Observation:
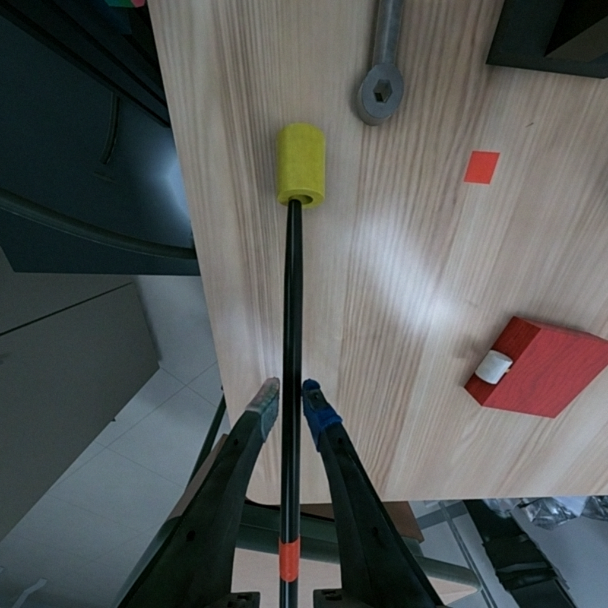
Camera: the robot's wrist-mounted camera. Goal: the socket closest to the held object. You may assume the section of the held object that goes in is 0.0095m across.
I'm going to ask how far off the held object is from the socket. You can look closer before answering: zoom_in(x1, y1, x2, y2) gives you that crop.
zoom_in(230, 170, 330, 270)
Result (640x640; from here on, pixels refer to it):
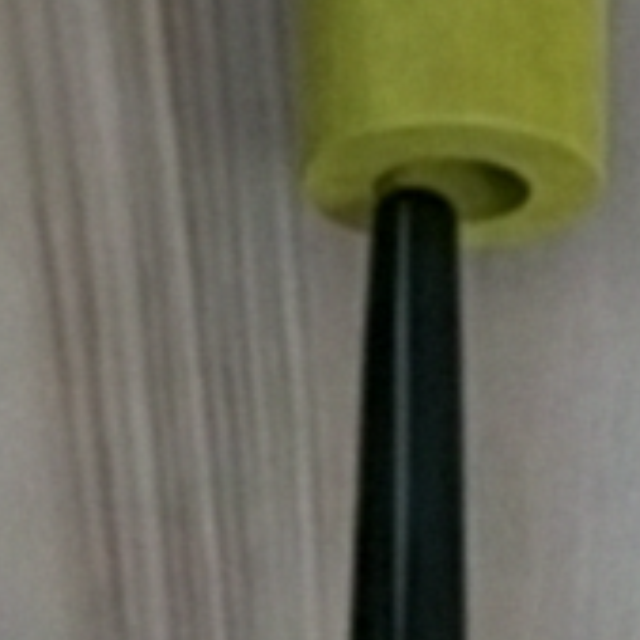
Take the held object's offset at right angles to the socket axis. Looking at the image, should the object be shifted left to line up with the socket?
No
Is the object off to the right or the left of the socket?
It's off to the left.
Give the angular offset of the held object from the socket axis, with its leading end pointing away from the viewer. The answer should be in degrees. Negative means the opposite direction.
3.2
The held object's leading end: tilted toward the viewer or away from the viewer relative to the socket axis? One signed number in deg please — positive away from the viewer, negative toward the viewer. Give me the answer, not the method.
3.2
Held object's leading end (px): (415, 194)
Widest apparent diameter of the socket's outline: 160 px
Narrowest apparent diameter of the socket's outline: 66 px
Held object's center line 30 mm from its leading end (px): (409, 533)
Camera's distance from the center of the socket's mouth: 13.2 cm
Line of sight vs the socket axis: 68.2°
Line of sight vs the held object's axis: 65.1°
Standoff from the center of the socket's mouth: 0.3 mm
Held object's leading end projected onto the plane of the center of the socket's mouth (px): (415, 191)
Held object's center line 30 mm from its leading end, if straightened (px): (414, 536)
